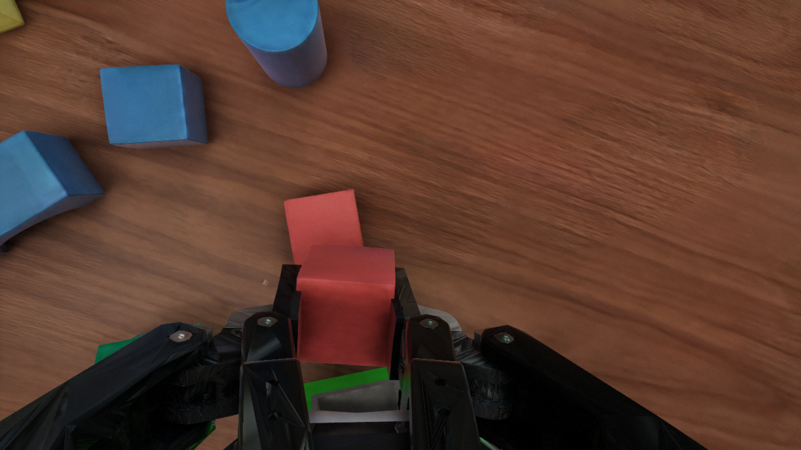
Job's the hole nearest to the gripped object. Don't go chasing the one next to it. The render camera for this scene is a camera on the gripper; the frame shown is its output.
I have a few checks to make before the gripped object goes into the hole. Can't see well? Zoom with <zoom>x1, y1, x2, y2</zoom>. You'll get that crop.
<zoom>230, 170, 510, 450</zoom>
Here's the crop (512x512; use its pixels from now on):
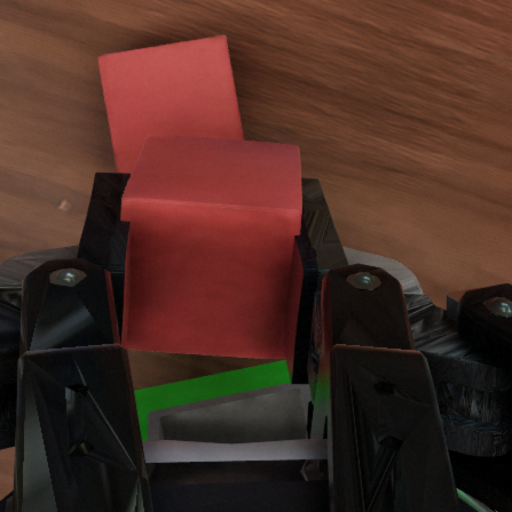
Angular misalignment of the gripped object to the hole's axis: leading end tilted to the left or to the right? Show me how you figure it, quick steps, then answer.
Leading end at (208, 309)
20 mm back along its center line: (215, 211)
If it were straight, that would be at (189, 211)
The difference has a component of 25.2 px to the right
At about 5.65 px/mm, that's 25.2 / 5.65 = 4.5 mm
Its back end leans asin(4.5 / 20) = 13° that way, so its leading end points to the left
Answer: Left
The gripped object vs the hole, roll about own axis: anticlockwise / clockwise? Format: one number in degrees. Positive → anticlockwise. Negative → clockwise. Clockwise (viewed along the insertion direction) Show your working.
Across its leading end, its midline runs from (129, 303) to (286, 314)
Matched to the hole, that would run from (128, 308) to (286, 309)
So it's rolled about 7° clockwise
Answer: -7
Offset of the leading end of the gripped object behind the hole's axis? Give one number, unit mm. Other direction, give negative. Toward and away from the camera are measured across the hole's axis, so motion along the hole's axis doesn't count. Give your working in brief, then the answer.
Leading end at (208, 309), hole at (235, 450)
Gap along the axis ≈ 30.8 mm
Pushed straight in, it lands at (235, 445)
Its miss has a component of 5.3 px away from the viewer
Scale that way ≈ 3.34 px/mm
Offset = 5.3 / 3.34 = 1.6 mm
Answer: 1.6
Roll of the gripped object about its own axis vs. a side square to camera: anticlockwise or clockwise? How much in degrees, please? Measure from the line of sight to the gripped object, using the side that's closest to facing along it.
Clockwise, 3°
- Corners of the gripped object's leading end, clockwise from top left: (142, 264), (286, 274), (286, 361), (114, 350)
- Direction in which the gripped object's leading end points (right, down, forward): [-0.09, 0.95, 0.31]
